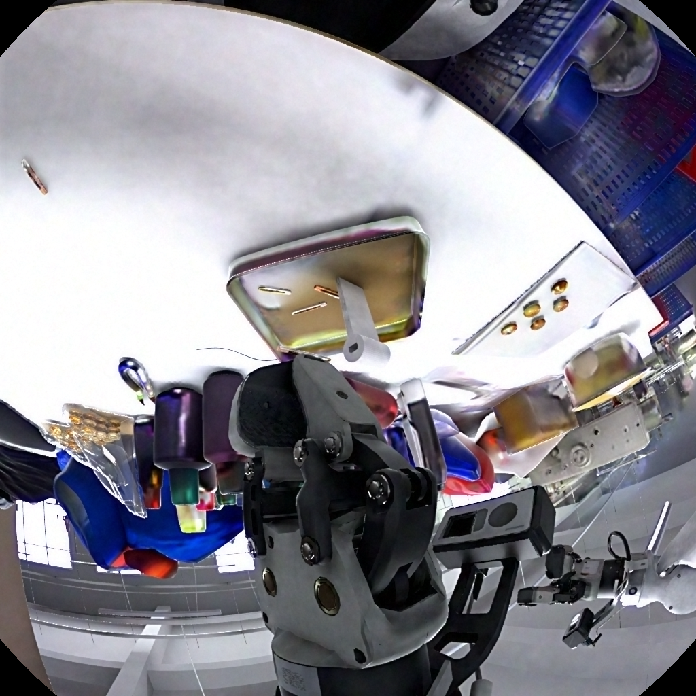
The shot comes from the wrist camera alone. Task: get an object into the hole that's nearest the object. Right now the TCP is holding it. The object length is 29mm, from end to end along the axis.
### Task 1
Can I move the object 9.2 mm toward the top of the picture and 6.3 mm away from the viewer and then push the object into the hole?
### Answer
Not yet. Tilt the object's rear end 6 degrees toward the viewer, pivoting on its leading end. Then make that move, and slide it straight in.
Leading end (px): (330, 360)
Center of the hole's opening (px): (353, 348)
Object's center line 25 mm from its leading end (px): (285, 349)
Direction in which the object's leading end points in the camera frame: [0.77, 0.21, 0.61]
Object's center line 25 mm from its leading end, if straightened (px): (288, 350)
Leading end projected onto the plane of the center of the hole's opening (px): (356, 366)
